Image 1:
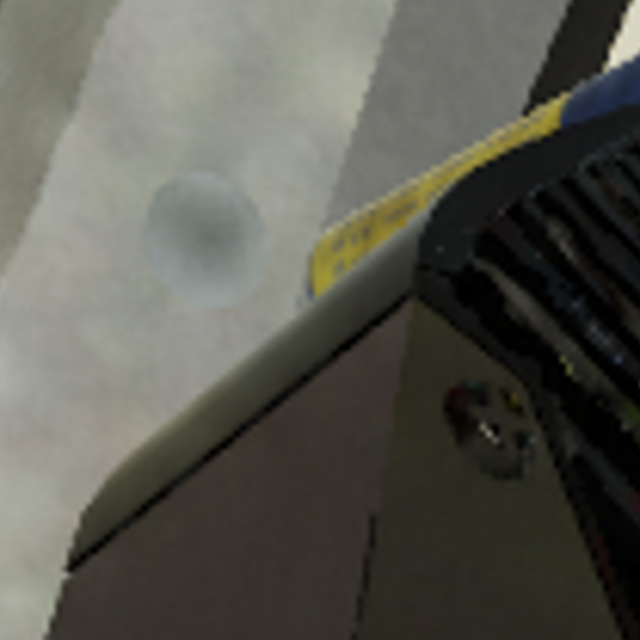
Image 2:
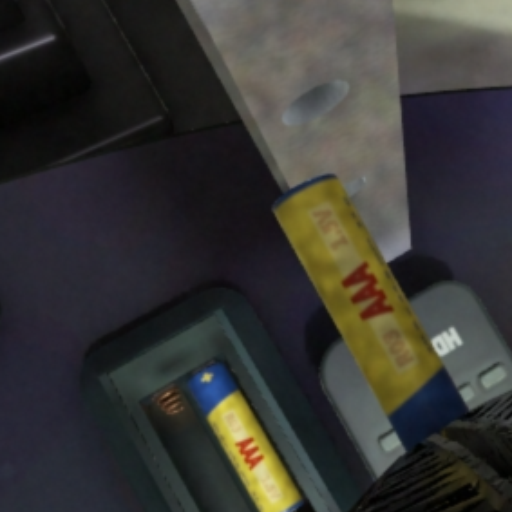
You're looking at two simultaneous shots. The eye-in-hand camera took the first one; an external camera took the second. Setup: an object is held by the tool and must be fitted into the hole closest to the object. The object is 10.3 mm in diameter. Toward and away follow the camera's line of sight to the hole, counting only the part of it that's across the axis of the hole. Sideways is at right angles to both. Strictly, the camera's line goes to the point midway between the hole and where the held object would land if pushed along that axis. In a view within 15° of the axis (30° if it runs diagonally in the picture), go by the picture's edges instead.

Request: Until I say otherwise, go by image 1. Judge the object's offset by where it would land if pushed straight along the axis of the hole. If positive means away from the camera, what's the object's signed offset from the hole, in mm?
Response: +2.5 mm

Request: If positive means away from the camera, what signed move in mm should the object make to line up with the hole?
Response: -2.5 mm

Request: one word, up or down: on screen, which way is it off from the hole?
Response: down

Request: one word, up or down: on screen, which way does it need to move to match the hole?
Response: up

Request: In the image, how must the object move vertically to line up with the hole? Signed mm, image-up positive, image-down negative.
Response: +9.0 mm

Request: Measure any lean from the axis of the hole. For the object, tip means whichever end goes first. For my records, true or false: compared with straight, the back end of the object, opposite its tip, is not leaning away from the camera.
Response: False

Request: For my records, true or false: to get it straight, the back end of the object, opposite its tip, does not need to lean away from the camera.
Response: True

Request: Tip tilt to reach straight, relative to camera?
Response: 5° away from the camera.
